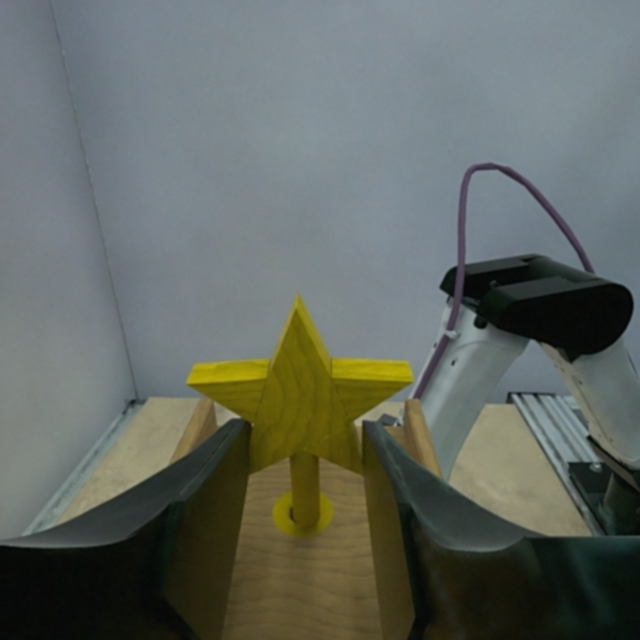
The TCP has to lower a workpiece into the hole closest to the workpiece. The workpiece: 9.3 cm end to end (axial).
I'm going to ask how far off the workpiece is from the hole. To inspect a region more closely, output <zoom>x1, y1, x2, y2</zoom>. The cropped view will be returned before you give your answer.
<zoom>240, 460, 380, 600</zoom>
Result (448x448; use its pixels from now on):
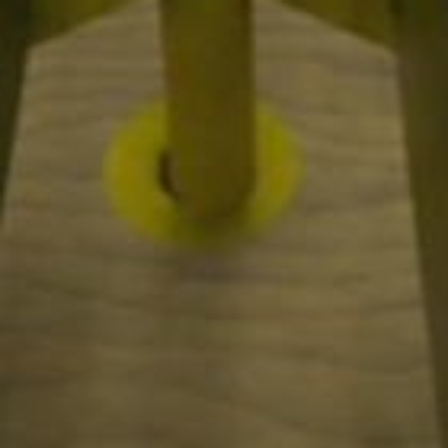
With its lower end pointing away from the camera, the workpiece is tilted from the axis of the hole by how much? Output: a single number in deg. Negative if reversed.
+4
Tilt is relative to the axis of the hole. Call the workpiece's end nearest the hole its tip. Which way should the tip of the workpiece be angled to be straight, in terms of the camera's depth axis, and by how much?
Toward the camera, 4°
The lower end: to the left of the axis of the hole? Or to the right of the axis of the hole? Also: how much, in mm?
1.6 mm right
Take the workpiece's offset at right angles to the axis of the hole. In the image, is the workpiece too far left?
No
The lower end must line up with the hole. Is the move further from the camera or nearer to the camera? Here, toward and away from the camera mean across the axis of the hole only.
Further
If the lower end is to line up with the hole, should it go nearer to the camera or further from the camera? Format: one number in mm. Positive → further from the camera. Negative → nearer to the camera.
+6.1
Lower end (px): (215, 190)
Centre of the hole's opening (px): (201, 163)
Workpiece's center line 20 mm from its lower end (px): (210, 71)
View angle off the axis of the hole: 43 degrees
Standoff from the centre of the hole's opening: 2.2 mm
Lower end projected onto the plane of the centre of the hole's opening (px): (216, 203)
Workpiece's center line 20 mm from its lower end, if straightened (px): (210, 60)
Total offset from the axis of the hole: 6.3 mm
